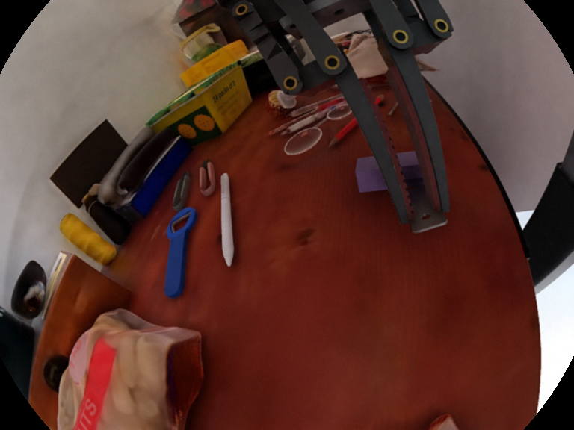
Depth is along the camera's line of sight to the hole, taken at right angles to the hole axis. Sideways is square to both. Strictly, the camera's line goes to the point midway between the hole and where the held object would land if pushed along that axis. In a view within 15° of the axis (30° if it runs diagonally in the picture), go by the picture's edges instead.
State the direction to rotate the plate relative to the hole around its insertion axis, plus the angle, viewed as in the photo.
clockwise, 12°

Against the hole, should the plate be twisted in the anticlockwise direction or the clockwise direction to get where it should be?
clockwise

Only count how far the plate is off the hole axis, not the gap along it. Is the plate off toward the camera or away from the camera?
away from the camera

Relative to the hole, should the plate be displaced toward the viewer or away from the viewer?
Toward the viewer

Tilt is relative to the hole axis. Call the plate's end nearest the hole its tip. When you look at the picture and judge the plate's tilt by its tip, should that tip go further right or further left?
The tip should go further right.

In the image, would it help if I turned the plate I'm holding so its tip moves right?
Yes

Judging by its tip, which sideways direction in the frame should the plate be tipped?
Right

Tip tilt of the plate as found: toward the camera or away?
As found, the tip is tilted 4° away from the camera.

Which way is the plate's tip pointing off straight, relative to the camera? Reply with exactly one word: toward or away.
away
